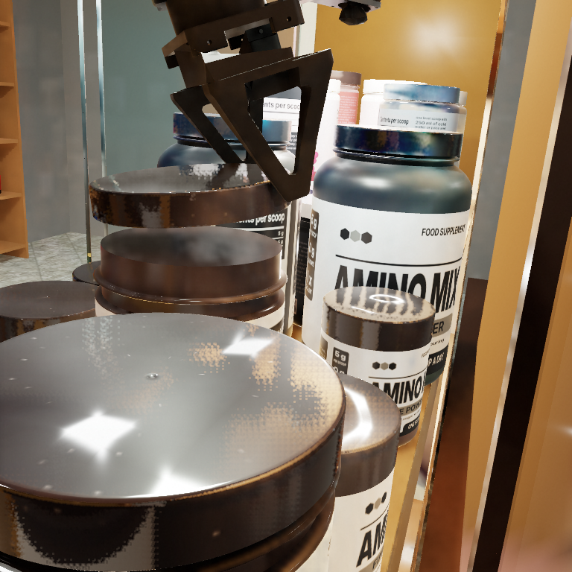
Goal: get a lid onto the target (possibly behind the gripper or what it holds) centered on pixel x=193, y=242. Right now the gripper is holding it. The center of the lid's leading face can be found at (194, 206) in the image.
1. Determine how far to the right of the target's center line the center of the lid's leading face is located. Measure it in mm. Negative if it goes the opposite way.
0.2

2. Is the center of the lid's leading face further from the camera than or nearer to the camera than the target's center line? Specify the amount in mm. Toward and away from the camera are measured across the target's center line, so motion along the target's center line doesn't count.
Can't tell exactly from this view: somewhere between 3.0 mm nearer and 9.0 mm further. A closer look or another angle would help.

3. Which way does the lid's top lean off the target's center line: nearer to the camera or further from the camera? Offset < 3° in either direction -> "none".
none

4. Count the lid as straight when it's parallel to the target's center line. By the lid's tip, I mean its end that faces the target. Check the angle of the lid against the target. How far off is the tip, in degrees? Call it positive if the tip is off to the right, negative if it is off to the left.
+6.3°

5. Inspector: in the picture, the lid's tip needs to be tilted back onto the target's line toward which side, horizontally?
Left
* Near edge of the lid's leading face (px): (194, 227)
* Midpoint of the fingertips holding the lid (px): (271, 188)
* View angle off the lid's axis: 79.6°
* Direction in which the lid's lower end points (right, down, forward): [0.04, 0.95, 0.32]
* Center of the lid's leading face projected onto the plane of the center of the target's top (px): (193, 242)
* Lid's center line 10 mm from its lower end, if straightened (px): (194, 190)
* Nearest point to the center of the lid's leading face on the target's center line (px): (194, 206)
